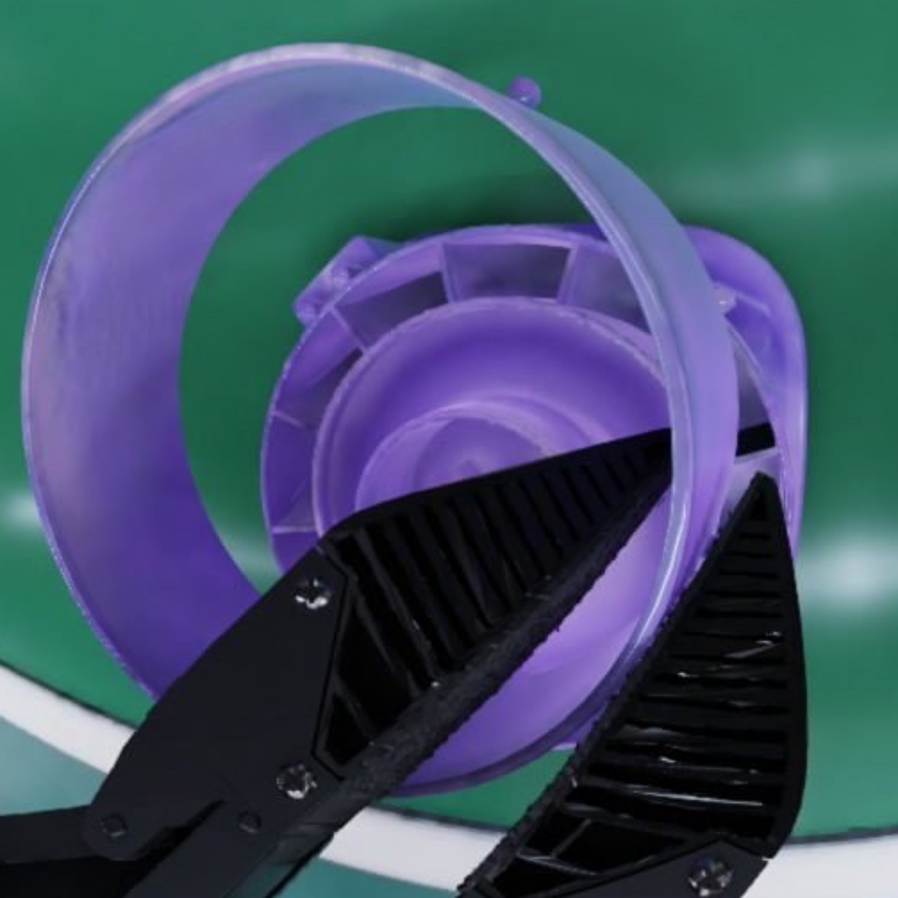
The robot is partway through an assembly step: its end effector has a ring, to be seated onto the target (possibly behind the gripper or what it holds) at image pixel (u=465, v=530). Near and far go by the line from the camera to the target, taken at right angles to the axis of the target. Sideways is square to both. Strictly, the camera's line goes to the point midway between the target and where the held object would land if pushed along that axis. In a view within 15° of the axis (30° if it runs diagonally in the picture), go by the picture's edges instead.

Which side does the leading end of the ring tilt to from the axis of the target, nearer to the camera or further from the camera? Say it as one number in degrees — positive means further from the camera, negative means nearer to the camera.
0
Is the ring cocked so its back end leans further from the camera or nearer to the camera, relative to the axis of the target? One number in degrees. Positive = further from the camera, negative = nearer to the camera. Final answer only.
0
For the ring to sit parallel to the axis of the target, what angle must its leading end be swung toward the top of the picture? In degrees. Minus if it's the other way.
-1
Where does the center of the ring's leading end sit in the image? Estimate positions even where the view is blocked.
(409, 407)
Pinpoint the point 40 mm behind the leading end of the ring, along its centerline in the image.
(297, 436)
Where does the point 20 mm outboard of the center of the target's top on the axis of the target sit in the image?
(422, 559)
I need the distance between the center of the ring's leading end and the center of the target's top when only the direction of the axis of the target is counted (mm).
1 mm
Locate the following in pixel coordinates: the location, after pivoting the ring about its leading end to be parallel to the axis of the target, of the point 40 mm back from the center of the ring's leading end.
(295, 433)
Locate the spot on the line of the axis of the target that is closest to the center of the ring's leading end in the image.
(463, 531)
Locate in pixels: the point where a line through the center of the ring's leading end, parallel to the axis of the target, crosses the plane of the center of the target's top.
(411, 406)
